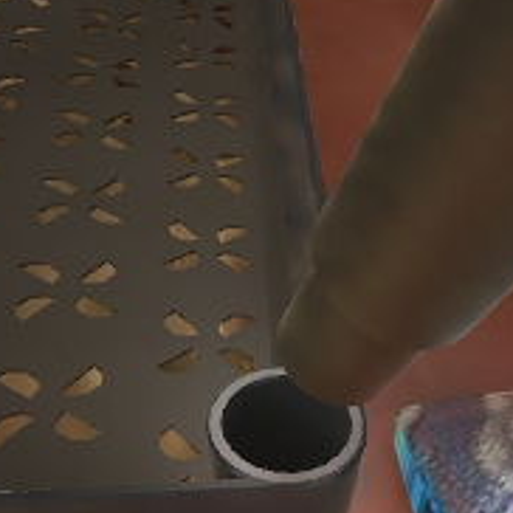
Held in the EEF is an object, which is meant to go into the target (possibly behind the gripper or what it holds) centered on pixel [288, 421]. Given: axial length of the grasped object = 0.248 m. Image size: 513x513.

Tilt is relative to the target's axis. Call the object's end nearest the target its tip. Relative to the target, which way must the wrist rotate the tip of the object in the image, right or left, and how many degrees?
Right, 15.3 degrees

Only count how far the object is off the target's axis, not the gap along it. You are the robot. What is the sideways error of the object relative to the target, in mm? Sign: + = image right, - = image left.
+4.6 mm

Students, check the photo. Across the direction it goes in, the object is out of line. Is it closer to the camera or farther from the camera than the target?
Farther

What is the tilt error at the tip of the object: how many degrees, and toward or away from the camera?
16.6° away from the camera
